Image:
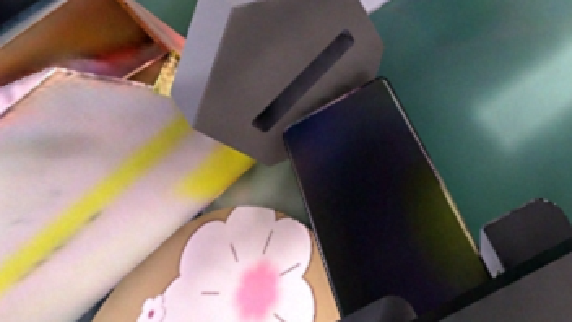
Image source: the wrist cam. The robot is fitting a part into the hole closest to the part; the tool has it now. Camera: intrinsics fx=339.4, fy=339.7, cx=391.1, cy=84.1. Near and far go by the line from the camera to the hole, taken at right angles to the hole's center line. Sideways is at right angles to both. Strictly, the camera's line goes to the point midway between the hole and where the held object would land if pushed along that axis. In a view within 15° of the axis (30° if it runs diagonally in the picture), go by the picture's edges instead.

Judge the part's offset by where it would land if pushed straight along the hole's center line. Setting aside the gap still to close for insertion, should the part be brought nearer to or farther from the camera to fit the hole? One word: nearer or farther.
nearer
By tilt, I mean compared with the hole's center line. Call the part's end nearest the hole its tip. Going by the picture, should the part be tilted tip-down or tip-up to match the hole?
tip-down
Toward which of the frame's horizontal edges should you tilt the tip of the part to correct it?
Toward the bottom edge
